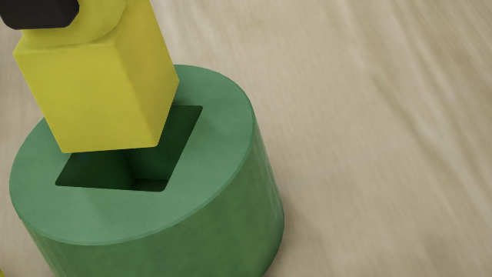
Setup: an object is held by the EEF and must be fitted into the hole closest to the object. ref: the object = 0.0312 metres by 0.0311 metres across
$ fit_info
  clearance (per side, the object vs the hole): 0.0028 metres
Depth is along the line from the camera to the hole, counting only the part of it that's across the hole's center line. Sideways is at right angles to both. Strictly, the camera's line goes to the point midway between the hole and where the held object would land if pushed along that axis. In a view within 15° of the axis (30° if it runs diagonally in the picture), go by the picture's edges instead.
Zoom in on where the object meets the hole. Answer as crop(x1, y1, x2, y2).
crop(0, 0, 270, 270)
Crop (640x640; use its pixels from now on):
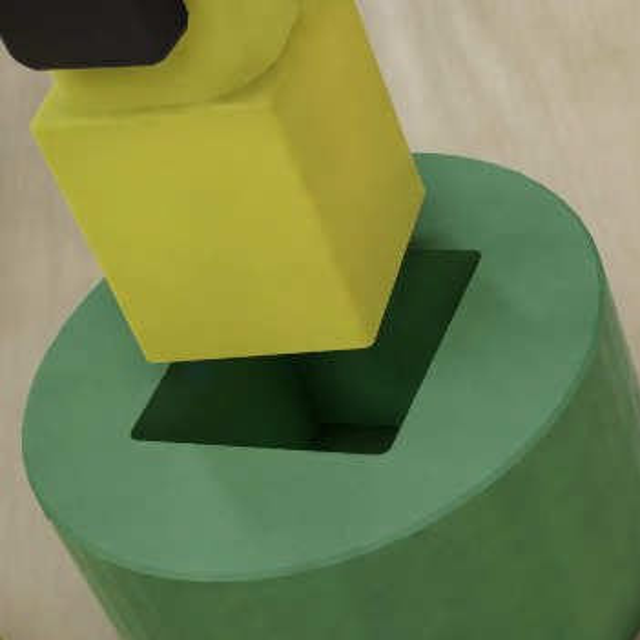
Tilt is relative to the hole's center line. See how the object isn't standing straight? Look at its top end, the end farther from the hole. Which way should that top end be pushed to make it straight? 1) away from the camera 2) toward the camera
2
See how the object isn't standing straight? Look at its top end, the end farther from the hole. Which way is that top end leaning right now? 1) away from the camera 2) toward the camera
1
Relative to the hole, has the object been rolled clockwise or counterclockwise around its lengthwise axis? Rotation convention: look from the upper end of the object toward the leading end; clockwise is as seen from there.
Counterclockwise
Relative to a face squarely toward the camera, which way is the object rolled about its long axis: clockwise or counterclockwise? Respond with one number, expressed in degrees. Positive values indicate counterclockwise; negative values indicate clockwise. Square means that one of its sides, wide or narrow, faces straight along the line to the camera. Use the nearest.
-30
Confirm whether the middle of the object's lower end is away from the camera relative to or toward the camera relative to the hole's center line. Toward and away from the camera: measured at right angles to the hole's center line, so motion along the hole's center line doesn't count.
Away
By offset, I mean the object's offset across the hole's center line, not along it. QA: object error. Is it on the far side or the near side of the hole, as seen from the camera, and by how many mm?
Far side, 7.6 mm
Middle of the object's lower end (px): (289, 275)
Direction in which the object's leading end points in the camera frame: [0.24, 0.74, 0.63]
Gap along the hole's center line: 5.5 mm
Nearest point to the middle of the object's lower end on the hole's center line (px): (295, 312)
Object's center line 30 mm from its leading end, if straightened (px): (210, 93)
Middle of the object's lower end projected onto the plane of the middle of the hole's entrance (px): (303, 306)
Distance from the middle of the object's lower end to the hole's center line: 7.7 mm
